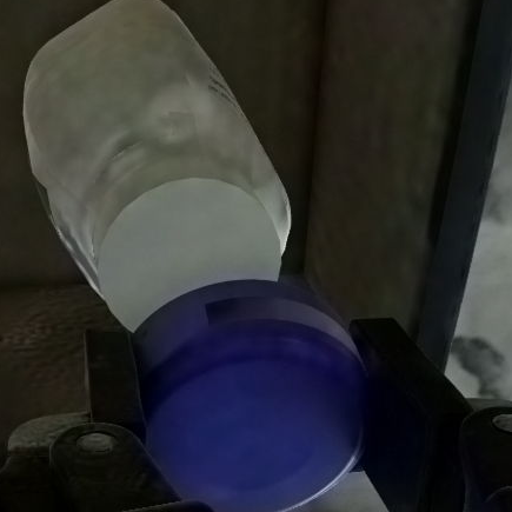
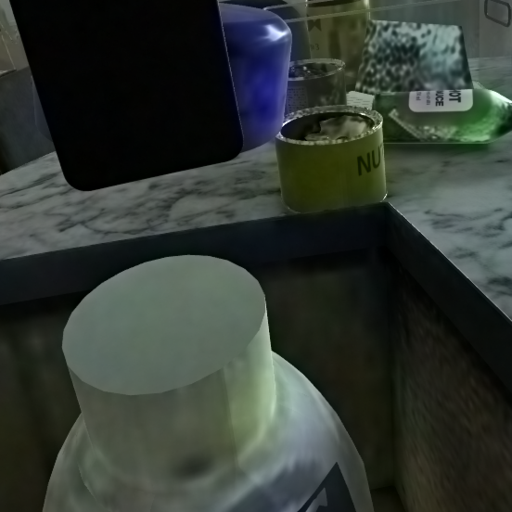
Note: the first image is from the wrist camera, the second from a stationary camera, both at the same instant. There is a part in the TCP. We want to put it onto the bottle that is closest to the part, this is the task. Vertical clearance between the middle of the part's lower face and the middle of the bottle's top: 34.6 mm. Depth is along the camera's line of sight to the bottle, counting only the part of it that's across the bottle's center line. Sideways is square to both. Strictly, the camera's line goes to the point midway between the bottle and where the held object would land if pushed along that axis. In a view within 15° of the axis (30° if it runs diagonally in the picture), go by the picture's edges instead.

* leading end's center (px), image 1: (233, 373)
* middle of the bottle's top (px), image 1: (189, 266)
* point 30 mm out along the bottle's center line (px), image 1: (215, 331)
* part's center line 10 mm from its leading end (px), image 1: (242, 412)
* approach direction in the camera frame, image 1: [-0.02, -0.48, 0.88]
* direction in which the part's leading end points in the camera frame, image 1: [-0.01, -0.64, 0.77]
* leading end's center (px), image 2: (161, 117)
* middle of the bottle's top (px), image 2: (164, 311)
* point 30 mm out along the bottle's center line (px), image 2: (130, 155)
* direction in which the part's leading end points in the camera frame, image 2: [-0.04, 0.95, 0.30]
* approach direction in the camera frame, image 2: [0.15, 0.94, 0.30]
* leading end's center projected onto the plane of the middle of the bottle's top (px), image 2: (196, 297)
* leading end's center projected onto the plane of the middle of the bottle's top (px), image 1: (201, 293)

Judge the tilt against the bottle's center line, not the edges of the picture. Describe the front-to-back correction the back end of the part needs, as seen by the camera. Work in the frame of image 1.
Leaning toward the camera

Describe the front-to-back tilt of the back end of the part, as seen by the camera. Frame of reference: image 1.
Leaning away from the camera

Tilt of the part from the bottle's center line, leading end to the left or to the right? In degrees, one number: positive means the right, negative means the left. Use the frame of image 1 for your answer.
+5

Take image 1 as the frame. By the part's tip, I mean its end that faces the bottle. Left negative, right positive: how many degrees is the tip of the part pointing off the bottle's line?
5°

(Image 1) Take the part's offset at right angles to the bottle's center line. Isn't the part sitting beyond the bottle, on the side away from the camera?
Yes

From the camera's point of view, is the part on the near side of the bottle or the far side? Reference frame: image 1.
The far side.
